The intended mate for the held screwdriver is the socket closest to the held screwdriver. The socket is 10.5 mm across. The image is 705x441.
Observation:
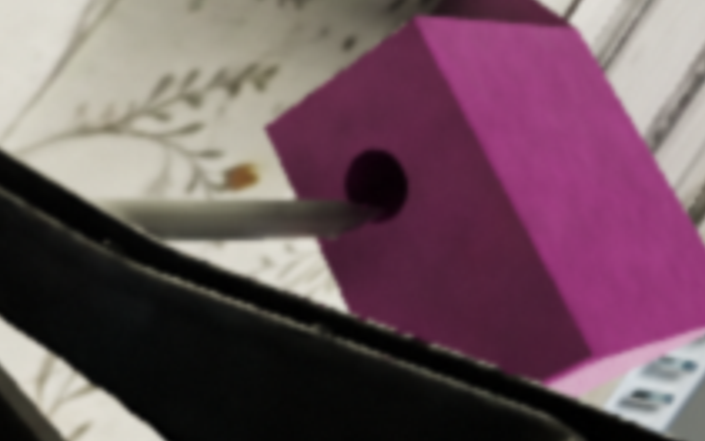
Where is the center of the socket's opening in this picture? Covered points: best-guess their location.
[375, 186]

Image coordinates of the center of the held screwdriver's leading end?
[370, 218]

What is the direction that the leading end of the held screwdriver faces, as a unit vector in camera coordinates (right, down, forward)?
[0.67, 0.12, 0.74]

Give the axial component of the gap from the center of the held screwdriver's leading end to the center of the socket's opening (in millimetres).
11 mm

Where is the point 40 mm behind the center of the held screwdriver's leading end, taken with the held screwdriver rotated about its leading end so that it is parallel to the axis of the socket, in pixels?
[165, 241]

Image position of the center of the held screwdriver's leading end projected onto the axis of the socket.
[329, 189]

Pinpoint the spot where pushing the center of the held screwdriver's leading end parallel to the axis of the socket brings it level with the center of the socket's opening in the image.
[416, 213]

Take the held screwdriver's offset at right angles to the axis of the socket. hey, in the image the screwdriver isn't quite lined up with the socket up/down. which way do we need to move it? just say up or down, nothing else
up

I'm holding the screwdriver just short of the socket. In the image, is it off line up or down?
down

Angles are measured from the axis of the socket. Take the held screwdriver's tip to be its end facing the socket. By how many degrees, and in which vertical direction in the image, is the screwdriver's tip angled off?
3° down

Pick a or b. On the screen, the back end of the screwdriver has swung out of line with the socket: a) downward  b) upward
b

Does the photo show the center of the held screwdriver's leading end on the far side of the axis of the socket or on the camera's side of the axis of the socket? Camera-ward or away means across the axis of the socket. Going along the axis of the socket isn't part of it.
camera's side

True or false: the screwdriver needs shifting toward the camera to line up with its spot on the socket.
False
